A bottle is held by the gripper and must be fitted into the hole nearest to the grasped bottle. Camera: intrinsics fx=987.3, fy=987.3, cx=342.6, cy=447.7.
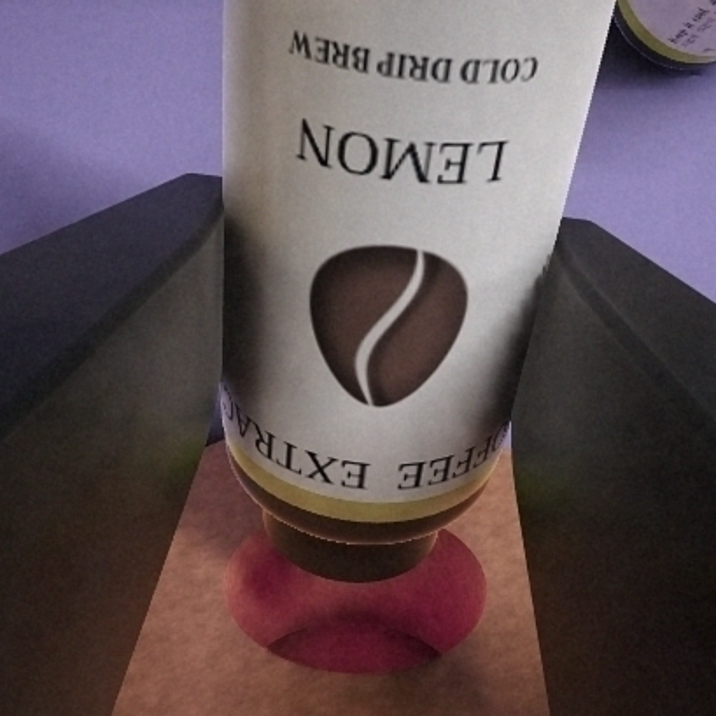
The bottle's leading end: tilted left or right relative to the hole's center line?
Left
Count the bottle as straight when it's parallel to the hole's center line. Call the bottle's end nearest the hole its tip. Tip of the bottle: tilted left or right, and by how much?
Left by 4°
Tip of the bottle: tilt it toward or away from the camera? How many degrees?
Toward, 9°
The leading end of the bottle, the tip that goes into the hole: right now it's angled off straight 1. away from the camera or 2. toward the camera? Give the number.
1
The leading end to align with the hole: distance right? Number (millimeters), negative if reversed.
+0.6
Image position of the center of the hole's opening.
[355, 579]
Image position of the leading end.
[351, 517]
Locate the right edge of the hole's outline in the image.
[487, 583]
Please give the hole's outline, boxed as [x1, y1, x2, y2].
[224, 504, 486, 673]
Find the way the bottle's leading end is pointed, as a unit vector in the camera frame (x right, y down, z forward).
[-0.08, 0.76, 0.64]
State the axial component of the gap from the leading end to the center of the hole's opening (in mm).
7.2 mm
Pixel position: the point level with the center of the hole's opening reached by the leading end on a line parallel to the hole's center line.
[349, 578]
